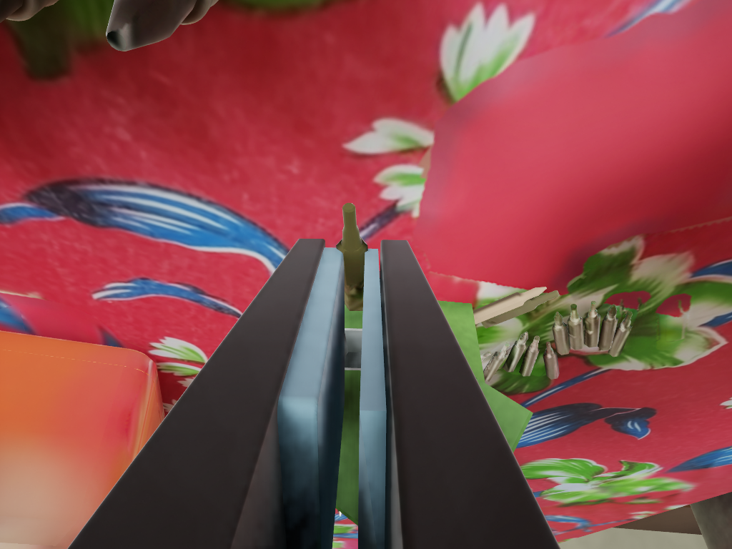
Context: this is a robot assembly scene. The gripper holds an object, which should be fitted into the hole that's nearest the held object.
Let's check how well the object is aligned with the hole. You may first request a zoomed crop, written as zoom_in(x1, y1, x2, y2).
zoom_in(210, 190, 480, 460)
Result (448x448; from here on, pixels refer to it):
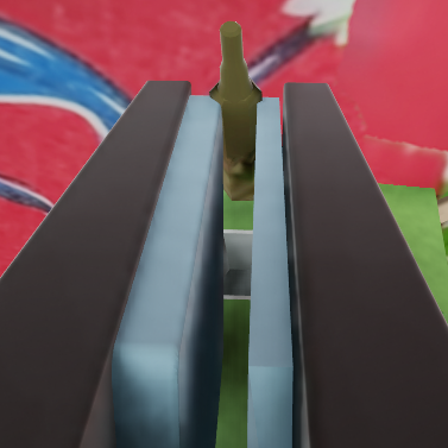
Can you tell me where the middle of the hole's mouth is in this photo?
(244, 264)
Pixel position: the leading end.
(243, 187)
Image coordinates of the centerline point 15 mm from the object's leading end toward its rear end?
(236, 102)
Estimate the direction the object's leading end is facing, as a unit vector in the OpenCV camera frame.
[0.02, 0.57, 0.82]
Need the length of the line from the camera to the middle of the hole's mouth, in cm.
9.3 cm
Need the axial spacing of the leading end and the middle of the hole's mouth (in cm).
1.49
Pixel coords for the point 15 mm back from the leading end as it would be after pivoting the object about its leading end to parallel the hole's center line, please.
(236, 121)
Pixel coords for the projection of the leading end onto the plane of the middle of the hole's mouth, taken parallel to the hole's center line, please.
(248, 235)
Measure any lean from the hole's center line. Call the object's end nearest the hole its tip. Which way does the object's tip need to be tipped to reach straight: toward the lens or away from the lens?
Away from the lens, by 8°.
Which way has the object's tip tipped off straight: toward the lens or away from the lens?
Toward the lens, by 8°.
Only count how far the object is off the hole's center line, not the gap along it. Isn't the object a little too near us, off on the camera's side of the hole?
No
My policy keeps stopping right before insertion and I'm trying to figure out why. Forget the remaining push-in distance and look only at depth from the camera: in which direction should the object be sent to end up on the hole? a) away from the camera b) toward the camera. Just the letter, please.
b
